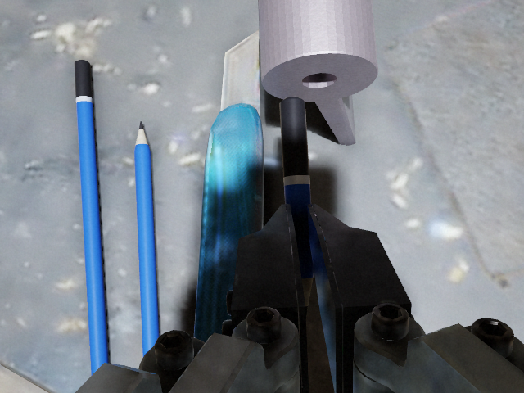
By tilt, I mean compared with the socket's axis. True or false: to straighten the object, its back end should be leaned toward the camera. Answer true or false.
true

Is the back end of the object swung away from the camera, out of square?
Yes

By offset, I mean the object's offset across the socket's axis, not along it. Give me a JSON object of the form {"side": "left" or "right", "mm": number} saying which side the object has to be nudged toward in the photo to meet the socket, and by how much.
{"side": "right", "mm": 8.5}

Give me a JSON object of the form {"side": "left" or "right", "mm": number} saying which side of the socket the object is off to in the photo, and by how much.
{"side": "left", "mm": 8.5}

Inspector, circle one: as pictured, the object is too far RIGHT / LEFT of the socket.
Left

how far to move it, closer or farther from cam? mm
farther, 6.5 mm

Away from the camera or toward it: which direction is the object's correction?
Away from the camera.

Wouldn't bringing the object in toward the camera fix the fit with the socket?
No
